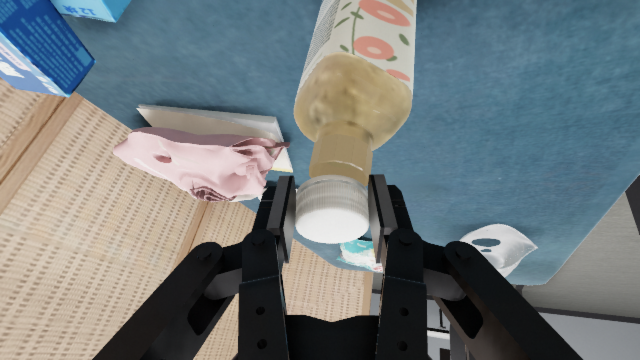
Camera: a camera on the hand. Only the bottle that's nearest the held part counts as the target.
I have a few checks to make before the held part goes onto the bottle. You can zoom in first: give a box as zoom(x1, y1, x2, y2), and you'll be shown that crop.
zoom(270, 120, 410, 260)
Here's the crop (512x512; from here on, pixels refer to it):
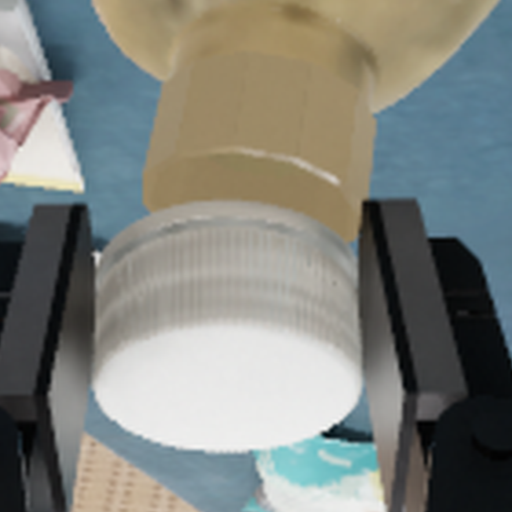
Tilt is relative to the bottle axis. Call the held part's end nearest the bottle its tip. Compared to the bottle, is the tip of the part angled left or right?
Left.
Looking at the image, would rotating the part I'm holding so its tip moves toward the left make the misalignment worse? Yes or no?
Yes
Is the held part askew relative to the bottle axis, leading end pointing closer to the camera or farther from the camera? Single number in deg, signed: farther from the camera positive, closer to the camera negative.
10
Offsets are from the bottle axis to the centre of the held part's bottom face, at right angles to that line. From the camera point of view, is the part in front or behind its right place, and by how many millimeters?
Behind, 7.2 mm
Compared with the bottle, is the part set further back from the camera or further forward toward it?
Further back
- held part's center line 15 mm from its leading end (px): x=226, y=372
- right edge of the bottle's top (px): x=364, y=226
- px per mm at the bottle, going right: 7.1
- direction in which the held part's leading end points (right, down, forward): [0.02, -0.79, 0.61]
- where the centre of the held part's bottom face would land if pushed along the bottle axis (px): x=234, y=228
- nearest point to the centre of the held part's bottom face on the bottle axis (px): x=242, y=261
